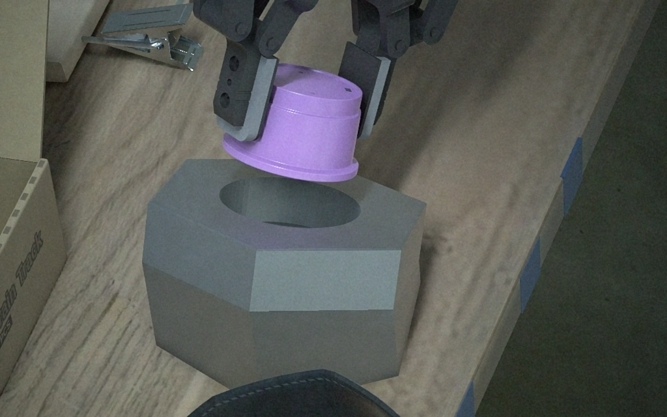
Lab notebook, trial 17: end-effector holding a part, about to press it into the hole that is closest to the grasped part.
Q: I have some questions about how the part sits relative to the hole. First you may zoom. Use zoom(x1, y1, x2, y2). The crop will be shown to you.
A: zoom(190, 20, 490, 320)
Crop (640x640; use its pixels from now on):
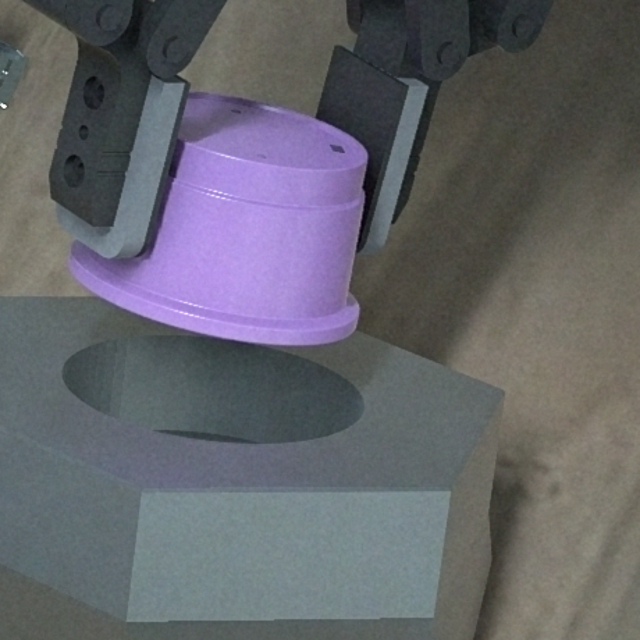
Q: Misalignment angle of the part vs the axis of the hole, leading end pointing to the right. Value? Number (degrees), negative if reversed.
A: -5.7
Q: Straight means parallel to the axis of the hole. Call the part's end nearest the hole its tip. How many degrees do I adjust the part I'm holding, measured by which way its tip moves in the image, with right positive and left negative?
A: 5.7°
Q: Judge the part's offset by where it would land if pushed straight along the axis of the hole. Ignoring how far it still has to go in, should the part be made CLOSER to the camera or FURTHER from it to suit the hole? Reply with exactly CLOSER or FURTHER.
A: CLOSER
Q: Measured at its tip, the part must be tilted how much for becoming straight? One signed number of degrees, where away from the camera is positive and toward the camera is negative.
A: +2.7°
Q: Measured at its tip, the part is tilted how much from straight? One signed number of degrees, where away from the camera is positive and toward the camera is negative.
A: -2.7°
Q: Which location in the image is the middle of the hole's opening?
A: (213, 388)
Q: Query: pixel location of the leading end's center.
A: (211, 293)
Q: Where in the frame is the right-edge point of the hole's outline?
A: (364, 406)
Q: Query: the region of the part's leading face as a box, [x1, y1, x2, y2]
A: [67, 242, 355, 346]
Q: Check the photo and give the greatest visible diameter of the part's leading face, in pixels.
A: 294
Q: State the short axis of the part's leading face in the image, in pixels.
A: 81
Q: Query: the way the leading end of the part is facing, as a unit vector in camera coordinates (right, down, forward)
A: [-0.22, 0.93, 0.29]
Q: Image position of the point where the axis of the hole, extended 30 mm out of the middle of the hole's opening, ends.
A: (231, 244)
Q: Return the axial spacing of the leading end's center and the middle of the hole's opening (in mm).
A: 18.7
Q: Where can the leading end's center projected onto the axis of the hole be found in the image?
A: (224, 298)
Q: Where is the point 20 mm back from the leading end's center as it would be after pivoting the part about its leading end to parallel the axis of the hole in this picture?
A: (223, 197)
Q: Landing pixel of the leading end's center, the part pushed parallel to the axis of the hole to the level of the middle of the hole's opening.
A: (201, 382)
